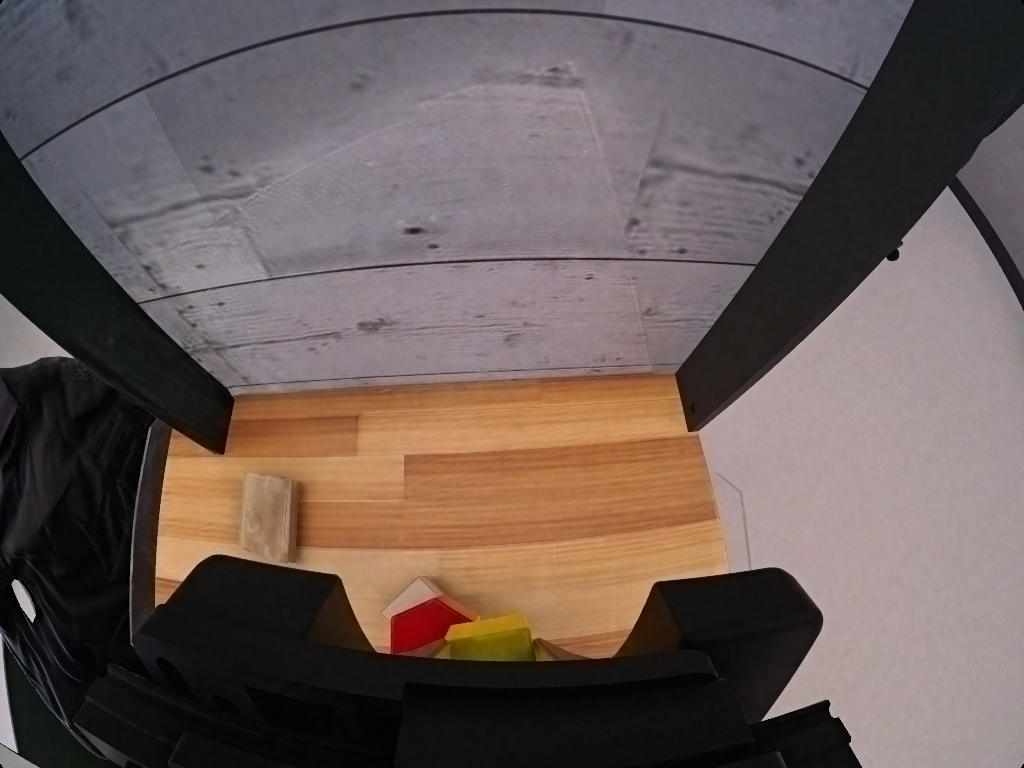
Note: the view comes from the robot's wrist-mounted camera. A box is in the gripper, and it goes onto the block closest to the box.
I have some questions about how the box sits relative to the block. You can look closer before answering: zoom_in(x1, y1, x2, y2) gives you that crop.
zoom_in(330, 418, 680, 768)
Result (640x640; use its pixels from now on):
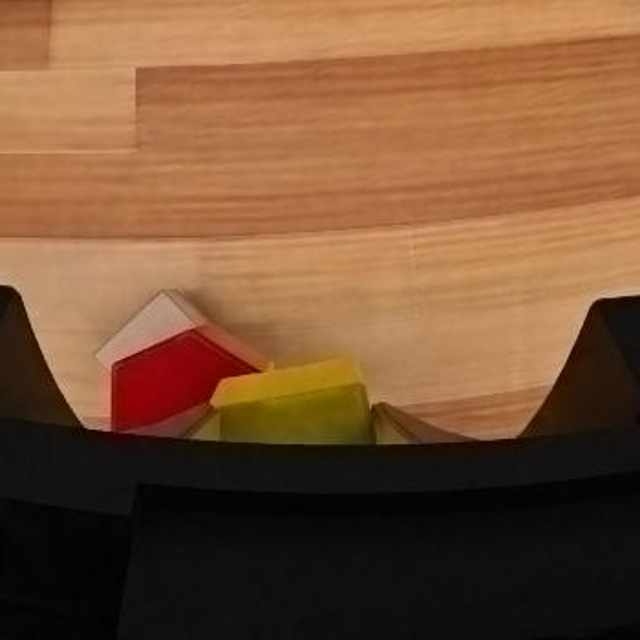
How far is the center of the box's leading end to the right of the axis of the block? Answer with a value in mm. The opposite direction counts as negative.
26.2
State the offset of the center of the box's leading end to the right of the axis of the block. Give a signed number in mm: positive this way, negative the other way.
26.2
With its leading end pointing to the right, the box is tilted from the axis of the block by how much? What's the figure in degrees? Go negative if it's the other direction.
0
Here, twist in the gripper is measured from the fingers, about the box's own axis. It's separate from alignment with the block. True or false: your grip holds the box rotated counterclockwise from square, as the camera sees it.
True
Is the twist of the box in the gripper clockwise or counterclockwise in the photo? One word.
counterclockwise
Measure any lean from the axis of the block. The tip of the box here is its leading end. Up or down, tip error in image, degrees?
Up 5°
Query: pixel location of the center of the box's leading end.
[300, 431]
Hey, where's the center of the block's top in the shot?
[187, 414]
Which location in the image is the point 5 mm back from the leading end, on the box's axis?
[300, 438]
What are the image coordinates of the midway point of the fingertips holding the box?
[291, 418]
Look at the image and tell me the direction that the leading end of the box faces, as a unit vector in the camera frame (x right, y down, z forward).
[-0.04, 0.34, 0.94]
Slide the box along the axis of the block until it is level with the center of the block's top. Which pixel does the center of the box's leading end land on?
[300, 418]
